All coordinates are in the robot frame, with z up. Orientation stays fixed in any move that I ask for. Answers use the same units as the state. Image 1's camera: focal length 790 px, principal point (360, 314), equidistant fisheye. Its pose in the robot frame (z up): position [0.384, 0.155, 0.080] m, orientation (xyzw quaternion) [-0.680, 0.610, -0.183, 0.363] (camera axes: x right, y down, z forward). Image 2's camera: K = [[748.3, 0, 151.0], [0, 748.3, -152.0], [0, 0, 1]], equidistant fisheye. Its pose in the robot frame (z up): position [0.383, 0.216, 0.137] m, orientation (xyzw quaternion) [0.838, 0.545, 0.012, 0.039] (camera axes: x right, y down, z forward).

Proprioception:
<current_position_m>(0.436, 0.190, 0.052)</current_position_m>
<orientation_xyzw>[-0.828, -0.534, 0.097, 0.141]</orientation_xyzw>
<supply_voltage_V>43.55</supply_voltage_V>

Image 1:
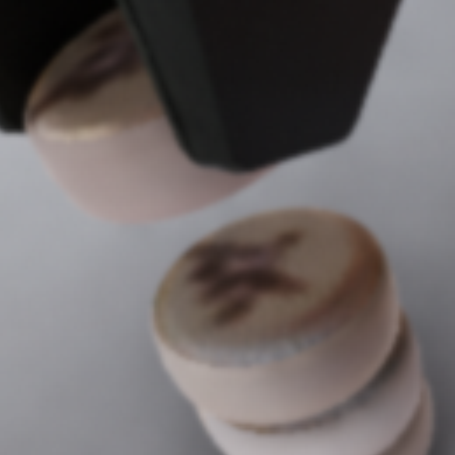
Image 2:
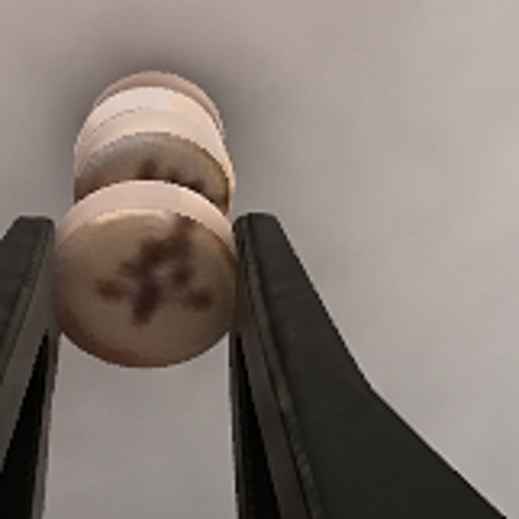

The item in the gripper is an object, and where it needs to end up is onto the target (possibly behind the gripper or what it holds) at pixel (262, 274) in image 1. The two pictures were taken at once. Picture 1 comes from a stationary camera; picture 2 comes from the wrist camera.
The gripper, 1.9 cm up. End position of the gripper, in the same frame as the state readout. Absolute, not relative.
(0.436, 0.190, 0.071)

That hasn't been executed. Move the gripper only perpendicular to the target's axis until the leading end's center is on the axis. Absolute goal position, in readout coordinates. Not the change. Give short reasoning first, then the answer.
Now at (0.436, 0.190, 0.052)
Move by (0.002, 0.000, 0.000)
x: 0.436 + 0.002 = 0.438
y: 0.190 + 0.000 = 0.190
z: 0.052 + 0.000 = 0.052
Answer: (0.438, 0.190, 0.052)
